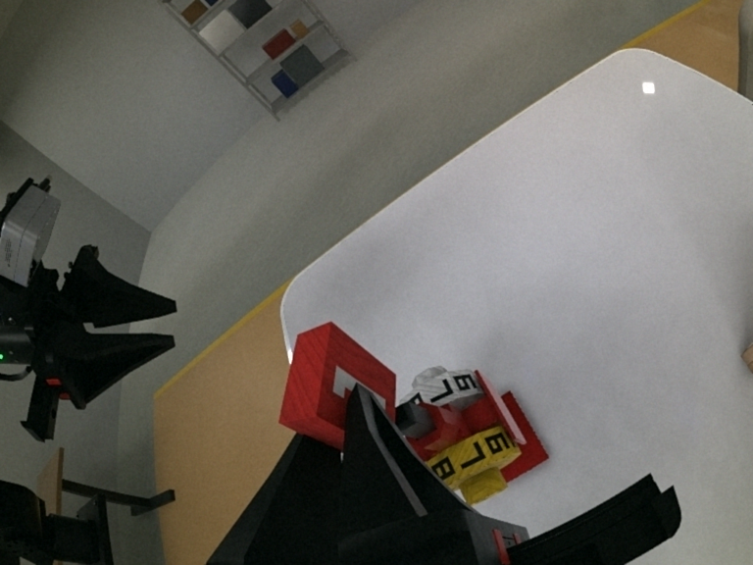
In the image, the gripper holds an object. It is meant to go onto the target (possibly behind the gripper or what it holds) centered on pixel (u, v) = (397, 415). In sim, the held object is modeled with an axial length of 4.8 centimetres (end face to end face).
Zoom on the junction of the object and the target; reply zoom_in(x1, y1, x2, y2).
zoom_in(320, 320, 460, 460)
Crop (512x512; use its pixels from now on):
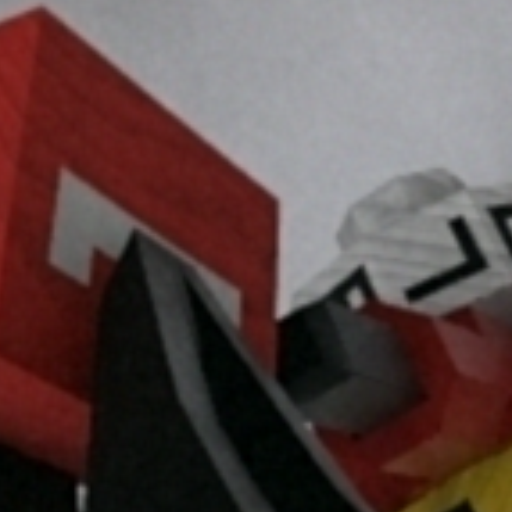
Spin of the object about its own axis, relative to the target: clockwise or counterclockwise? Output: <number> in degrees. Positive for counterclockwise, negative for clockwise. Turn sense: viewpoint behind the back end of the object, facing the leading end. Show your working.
Across its leading end, its midline runs from (203, 504) to (220, 216)
Matched to the target, that would run from (238, 495) to (191, 227)
So it's rolled about 14° clockwise
Answer: -14
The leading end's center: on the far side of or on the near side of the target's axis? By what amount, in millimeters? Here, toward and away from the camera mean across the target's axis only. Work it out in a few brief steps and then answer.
Leading end at (212, 353), target at (284, 350)
Gap along the axis ≈ 6.5 mm
Pushed straight on, it lands at (238, 361)
Its miss has a component of 39.5 px to the far side
Scale that way ≈ 6.69 px/mm
Offset = 39.5 / 6.69 = 5.9 mm
Answer: Far side, 5.9 mm
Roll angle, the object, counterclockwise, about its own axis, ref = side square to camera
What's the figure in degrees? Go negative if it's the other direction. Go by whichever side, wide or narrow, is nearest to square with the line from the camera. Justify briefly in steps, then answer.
Across its leading end, its midline runs from (203, 504) to (220, 216)
Square to the camera, that would run from (128, 485) to (295, 220)
So it's rolled about 36° counterclockwise
Answer: 36
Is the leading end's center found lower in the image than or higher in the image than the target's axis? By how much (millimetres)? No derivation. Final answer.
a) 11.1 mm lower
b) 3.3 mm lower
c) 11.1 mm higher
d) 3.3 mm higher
b
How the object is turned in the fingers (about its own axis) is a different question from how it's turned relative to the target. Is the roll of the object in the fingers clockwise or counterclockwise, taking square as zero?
Clockwise
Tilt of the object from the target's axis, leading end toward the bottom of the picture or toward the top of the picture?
Down
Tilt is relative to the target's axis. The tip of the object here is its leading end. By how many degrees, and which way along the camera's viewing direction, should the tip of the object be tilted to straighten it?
7° away from the camera
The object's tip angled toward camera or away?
toward
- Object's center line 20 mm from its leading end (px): (114, 293)
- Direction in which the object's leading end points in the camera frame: [0.56, 0.60, 0.57]
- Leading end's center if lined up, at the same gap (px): (259, 341)
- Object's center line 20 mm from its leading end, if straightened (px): (120, 323)
